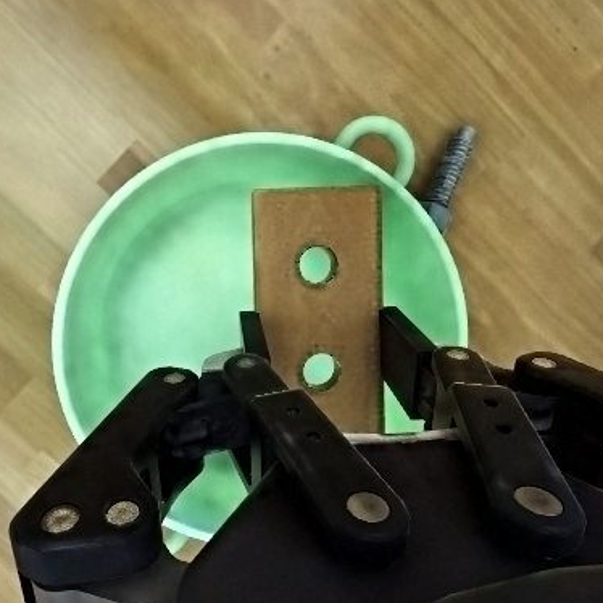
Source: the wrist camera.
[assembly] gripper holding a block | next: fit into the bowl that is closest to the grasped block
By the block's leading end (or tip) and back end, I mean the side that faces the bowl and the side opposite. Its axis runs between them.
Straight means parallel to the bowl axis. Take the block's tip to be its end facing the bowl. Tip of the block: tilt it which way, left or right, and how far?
4° to the left
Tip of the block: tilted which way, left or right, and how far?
4° to the right
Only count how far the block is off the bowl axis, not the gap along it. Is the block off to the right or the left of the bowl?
It's off to the right.
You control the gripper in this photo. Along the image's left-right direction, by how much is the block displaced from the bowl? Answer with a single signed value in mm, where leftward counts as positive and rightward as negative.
-16.4 mm
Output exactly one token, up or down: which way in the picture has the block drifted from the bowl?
up
